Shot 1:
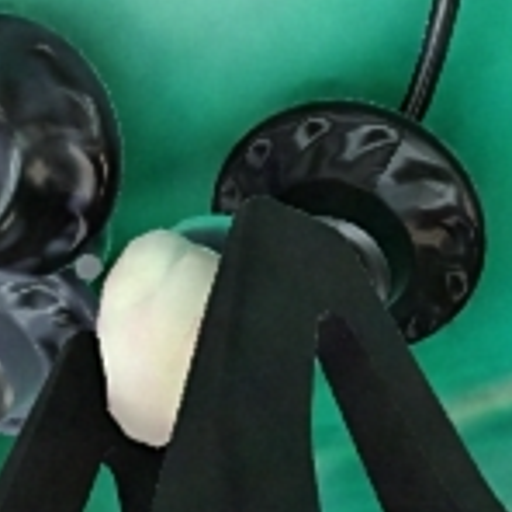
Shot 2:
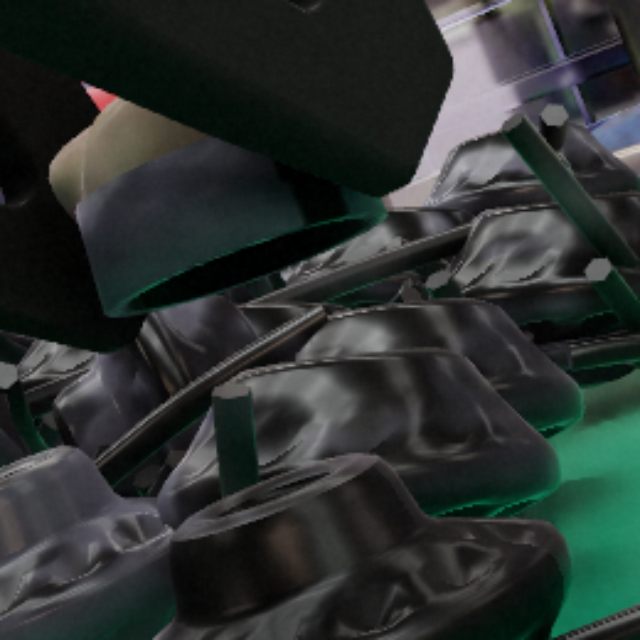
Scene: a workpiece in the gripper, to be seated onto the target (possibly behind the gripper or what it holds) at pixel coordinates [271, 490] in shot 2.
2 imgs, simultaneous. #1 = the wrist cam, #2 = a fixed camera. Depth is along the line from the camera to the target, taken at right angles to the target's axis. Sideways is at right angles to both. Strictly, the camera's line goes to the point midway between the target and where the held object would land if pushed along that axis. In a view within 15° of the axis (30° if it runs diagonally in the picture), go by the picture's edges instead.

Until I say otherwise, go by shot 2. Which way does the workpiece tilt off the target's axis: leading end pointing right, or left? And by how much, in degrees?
Left, 2 deg
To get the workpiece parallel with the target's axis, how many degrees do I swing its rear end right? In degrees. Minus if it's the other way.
-2
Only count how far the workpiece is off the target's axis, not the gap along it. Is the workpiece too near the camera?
No
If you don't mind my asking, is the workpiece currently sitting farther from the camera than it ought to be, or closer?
farther
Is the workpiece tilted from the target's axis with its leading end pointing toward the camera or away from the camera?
Toward
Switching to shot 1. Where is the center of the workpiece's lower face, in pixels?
x=234, y=306
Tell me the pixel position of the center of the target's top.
x=324, y=276
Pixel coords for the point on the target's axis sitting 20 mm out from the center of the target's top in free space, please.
x=285, y=360
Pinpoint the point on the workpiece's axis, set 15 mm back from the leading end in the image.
x=175, y=369
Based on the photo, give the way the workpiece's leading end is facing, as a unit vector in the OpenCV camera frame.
[0.44, -0.41, 0.80]
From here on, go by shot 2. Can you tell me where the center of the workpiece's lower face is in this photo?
x=246, y=264
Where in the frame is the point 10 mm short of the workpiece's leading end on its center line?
x=206, y=153
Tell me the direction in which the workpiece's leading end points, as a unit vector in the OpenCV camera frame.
[0.33, 0.93, -0.15]
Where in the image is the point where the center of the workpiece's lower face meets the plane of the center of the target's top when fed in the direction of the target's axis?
x=323, y=458
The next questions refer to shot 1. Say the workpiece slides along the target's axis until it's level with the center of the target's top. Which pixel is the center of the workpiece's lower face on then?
x=273, y=237
